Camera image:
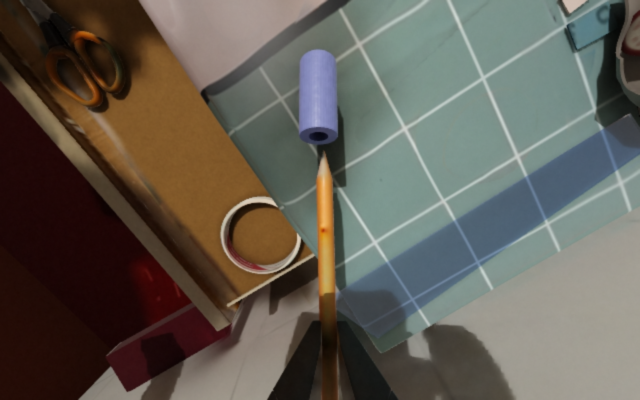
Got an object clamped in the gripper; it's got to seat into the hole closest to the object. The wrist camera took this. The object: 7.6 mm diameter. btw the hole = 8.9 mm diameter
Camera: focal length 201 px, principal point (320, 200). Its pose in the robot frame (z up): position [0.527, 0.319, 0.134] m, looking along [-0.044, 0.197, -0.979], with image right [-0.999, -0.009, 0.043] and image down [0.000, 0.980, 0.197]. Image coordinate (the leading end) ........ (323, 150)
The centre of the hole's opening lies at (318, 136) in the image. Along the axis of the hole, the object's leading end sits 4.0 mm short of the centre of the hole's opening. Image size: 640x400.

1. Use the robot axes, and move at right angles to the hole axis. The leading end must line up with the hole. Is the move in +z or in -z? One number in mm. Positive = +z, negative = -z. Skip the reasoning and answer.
5.5

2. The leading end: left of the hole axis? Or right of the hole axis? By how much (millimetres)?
Right, 2.3 mm

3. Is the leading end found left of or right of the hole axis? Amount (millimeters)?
Right, 2.3 mm

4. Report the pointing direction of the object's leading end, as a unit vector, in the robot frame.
[0.02, -0.96, -0.28]

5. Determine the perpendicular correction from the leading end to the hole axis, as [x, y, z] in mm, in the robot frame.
[2.6, -2.0, 5.5]

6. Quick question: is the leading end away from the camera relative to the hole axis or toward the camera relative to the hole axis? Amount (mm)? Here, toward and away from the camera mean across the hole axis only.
Away, 6.0 mm

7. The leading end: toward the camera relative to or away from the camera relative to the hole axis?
Away

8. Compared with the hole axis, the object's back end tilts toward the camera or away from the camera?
Away

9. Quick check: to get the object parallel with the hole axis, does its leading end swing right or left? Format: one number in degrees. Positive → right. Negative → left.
1
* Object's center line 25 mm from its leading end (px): (324, 202)
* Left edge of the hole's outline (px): (308, 136)
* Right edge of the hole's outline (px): (328, 136)
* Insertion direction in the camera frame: [-0.01, -0.99, 0.15]
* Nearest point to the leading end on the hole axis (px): (318, 145)
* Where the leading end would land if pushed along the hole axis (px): (323, 142)
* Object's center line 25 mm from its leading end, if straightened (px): (324, 202)
